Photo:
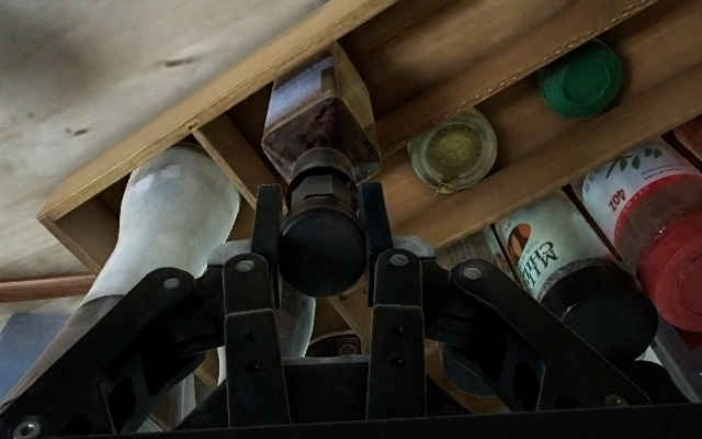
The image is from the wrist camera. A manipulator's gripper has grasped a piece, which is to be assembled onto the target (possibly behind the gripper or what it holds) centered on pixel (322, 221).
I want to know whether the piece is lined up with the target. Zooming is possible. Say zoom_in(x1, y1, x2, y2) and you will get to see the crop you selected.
zoom_in(240, 150, 400, 310)
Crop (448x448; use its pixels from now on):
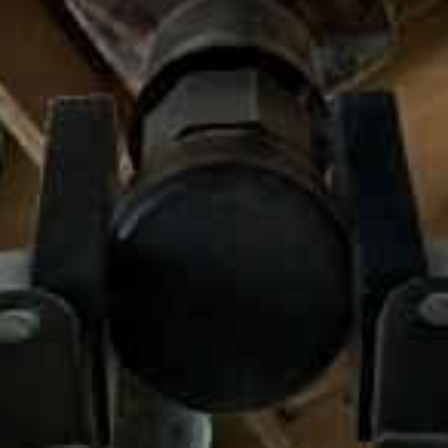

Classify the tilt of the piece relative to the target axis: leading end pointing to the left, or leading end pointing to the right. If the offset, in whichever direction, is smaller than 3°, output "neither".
neither

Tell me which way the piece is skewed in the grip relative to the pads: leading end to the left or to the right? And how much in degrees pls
0°

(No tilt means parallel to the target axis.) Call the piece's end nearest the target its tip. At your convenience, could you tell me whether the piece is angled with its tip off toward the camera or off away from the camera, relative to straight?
Away

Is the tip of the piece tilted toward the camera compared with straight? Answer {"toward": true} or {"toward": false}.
{"toward": false}

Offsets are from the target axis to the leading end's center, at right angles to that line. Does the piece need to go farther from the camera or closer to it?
Farther from the camera, by 3 mm.

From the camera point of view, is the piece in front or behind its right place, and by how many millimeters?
In front, 3 mm
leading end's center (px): (227, 245)
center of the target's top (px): (229, 199)
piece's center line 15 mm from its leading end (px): (229, 284)
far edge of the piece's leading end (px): (227, 358)
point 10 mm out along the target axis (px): (229, 242)
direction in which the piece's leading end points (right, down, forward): [-0.06, -0.25, 0.97]
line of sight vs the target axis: 30°
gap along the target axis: 15 mm
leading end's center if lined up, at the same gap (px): (229, 264)
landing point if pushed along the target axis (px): (227, 180)
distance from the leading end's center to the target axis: 3 mm
